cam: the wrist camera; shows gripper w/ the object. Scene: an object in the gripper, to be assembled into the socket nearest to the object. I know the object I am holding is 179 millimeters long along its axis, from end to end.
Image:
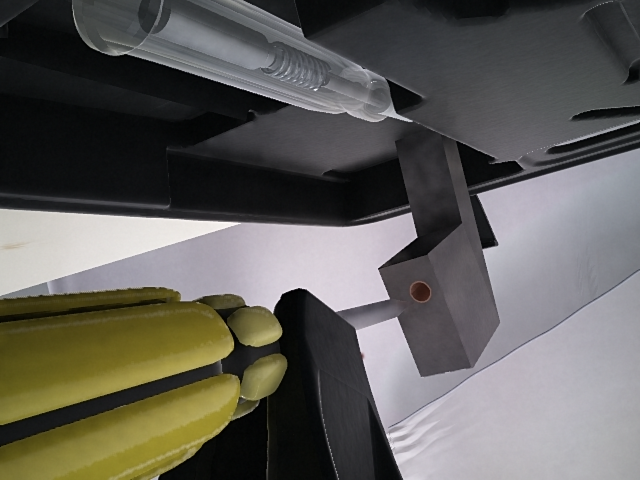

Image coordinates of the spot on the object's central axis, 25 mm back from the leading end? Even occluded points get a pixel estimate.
(376, 312)
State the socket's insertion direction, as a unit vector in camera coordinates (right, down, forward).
[0.46, -0.26, 0.85]
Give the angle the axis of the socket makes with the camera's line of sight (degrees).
28
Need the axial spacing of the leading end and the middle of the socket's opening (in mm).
6.1
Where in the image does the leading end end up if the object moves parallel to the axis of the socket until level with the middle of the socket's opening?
(412, 297)
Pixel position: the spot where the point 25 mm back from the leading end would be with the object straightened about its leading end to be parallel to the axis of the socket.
(369, 340)
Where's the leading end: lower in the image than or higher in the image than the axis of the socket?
lower
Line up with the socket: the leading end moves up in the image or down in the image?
up
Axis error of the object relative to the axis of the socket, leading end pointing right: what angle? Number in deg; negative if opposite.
-3
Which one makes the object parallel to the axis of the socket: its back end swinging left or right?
left
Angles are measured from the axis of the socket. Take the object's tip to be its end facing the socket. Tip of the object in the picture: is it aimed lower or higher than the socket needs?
lower
